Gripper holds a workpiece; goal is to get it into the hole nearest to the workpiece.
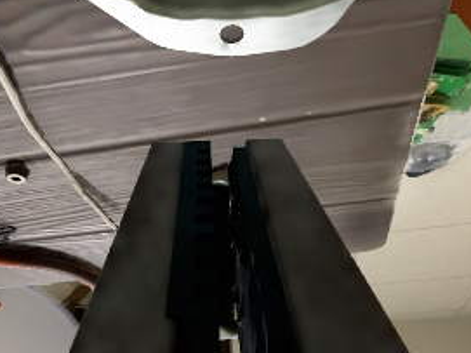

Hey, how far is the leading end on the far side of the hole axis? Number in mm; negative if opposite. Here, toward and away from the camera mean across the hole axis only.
+9.6
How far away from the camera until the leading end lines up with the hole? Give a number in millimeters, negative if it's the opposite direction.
-9.6
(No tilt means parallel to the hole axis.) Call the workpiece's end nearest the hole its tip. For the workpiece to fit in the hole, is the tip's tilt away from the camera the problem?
No
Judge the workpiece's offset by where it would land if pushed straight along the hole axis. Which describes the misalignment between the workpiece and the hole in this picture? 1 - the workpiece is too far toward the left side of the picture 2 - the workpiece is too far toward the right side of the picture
1
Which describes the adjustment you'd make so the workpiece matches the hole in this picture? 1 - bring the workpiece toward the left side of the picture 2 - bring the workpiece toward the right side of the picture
2
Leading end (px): [217, 182]
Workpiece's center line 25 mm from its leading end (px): [222, 331]
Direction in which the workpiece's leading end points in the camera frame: [-0.03, -0.96, 0.28]
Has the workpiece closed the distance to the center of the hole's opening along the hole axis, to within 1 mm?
No
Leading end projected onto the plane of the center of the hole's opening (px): [213, 71]
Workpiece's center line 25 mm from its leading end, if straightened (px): [222, 327]
